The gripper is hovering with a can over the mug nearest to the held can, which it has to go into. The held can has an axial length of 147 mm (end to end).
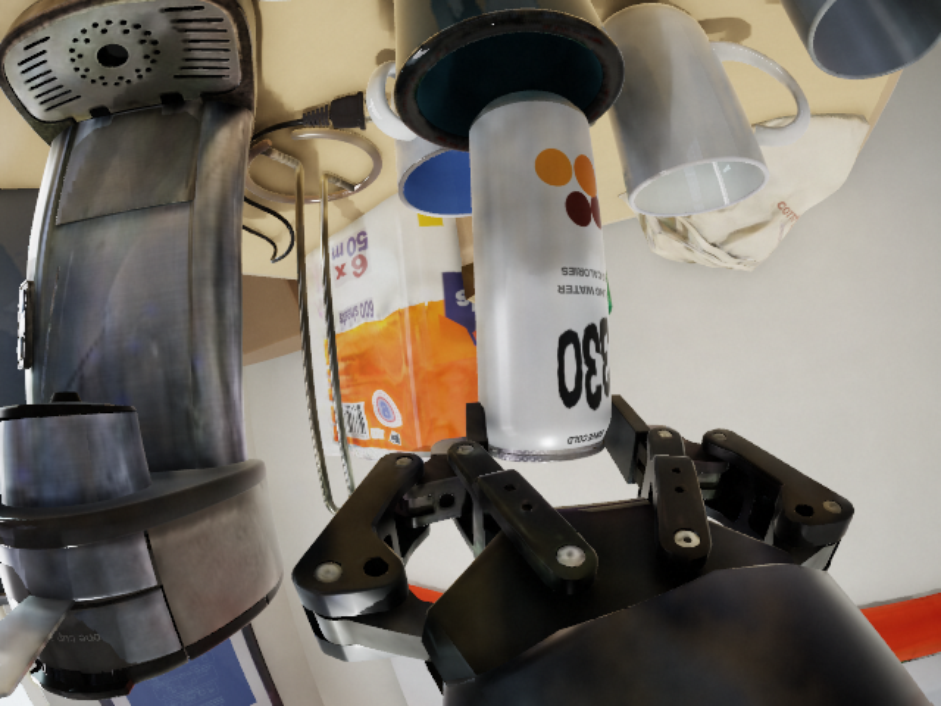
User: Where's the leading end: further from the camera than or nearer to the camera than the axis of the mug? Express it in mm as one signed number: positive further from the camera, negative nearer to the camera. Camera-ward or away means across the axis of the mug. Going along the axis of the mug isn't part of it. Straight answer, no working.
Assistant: 10.9
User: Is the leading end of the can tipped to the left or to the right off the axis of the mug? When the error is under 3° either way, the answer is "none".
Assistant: Right
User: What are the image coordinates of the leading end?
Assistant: [527, 118]
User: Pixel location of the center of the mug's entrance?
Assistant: [511, 97]
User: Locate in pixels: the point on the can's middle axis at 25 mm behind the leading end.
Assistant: [532, 164]
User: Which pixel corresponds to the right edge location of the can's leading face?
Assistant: [577, 113]
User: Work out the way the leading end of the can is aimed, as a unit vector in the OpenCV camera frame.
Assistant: [-0.05, -1.00, 0.03]
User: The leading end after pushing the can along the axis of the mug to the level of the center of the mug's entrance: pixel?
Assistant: [525, 108]
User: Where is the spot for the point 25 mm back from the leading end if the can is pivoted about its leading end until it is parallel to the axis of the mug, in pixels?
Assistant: [537, 163]
